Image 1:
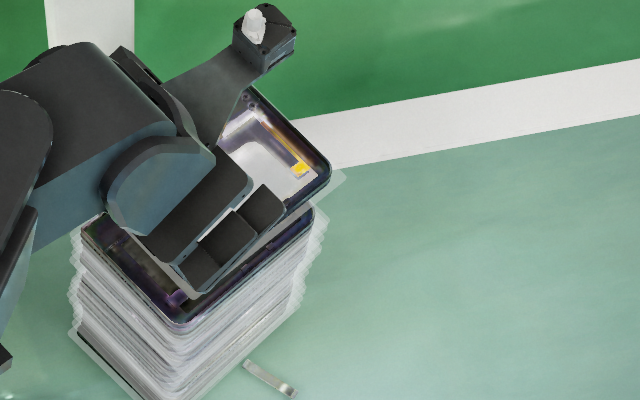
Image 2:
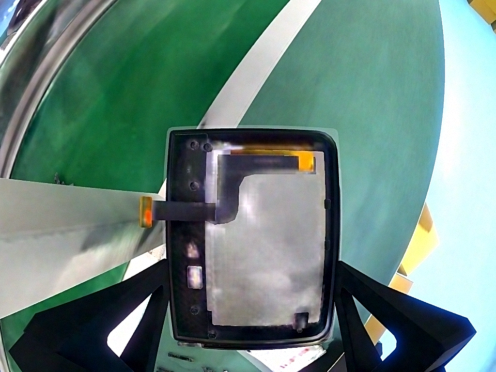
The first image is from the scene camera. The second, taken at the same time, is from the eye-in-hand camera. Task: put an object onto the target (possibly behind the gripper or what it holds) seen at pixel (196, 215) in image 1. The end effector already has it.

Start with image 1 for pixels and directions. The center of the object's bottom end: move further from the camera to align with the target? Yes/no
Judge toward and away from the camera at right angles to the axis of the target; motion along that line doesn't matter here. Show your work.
Image 1: leading end at (217,181), target at (196,215)
Image 2: leading end at (252,243), target at (259,272)
Let g be the gap along the axis, d the offset away from image 1's camera, and s the offset to the right in image 1
s ≈ 10.3 mm
In image 1 it looks 22.0 mm out along the axis: 0.46 g + 0.89 d - 0.01 s = 22.0
In image 2 it looks -16.0 mm out along the axis: 0.32 g - 0.79 d - 0.52 s = -16.0
Solving: g = 12.3 mm, d = 18.5 mm
=> No

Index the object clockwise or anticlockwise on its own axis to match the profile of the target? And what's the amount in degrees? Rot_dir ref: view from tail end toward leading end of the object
Anticlockwise, 1°

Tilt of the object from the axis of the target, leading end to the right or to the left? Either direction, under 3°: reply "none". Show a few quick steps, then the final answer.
Leading end at (217,181)
10 mm back along its center line: (219,173)
If it were straight, that would be at (218,173)
The difference has a component of 0.3 px to the right
At about 1.64 px/mm, that's 0.3 / 1.64 = 0.2 mm
Its tail end leans asin(0.2 / 10) = 1° that way, so its leading end points to the left
=> none

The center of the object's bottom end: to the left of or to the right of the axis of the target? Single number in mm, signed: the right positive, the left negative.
+10.3
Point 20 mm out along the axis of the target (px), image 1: (198,200)
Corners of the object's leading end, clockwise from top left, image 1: (82,185), (240,72), (348,177), (193,301)
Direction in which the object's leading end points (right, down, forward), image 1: [-0.15, 0.47, 0.87]
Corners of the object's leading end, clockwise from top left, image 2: (167,127), (337,128), (331,338), (171,338)
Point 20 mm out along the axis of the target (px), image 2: (261,284)
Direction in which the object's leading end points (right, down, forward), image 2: [0.00, 0.09, 1.00]
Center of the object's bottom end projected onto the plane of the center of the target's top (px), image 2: (252,239)
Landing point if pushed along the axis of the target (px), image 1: (216,191)

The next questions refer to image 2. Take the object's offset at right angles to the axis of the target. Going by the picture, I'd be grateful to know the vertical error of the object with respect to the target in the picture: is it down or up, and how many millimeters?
Up, 20.7 mm

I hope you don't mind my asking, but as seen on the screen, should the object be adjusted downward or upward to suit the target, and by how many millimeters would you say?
Downward, 20.7 mm
